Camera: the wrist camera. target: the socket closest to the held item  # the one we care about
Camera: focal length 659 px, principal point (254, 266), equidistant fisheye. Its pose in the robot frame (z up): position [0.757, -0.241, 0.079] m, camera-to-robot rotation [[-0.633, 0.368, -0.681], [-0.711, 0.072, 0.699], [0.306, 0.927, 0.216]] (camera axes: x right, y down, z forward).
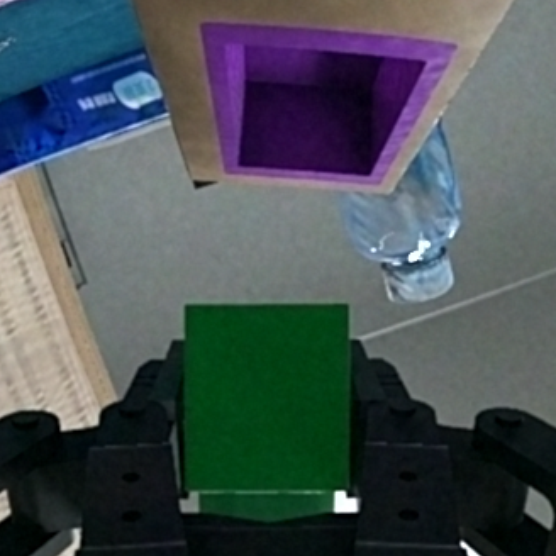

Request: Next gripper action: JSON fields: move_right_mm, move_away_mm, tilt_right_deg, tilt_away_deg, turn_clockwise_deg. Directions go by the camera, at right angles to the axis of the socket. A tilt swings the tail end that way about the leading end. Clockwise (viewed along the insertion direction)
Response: {"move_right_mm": 8.0, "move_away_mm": -16.0, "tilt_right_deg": -4, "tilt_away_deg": -6, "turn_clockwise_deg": 0}

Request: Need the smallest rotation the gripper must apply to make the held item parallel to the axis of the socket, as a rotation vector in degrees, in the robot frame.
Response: [1, 7, 0]

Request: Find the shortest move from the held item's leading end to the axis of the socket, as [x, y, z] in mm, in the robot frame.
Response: [5.5, -16.7, -3.4]

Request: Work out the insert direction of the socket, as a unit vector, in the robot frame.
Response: [-0.53, 0.00, -0.85]

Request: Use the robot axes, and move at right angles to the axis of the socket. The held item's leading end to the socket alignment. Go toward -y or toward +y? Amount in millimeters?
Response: -y, 16.7 mm
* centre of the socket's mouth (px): (313, 123)
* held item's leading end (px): (266, 306)
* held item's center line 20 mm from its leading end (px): (266, 392)
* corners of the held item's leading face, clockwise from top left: (183, 304), (349, 303), (321, 308), (210, 308)
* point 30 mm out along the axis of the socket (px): (305, 256)
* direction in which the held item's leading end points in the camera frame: [0.00, -1.00, 0.08]
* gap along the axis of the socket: 39.1 mm
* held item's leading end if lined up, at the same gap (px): (303, 300)
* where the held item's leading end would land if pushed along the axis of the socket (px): (277, 146)
